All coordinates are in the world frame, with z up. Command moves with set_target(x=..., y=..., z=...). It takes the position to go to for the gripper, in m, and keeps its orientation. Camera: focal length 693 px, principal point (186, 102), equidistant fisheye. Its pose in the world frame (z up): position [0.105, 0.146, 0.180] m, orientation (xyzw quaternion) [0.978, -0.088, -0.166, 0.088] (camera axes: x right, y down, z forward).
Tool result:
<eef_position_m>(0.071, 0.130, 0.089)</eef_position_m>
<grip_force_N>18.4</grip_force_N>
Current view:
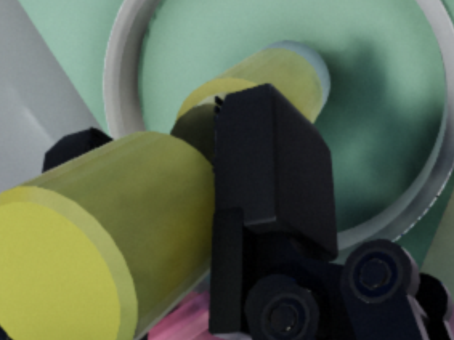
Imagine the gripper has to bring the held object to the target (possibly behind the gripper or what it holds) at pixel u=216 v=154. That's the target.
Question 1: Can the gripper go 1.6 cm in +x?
set_target(x=0.087, y=0.130, z=0.089)
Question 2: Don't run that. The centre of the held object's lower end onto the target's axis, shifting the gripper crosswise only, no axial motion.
set_target(x=0.073, y=0.131, z=0.089)
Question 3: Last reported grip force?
18.4 N
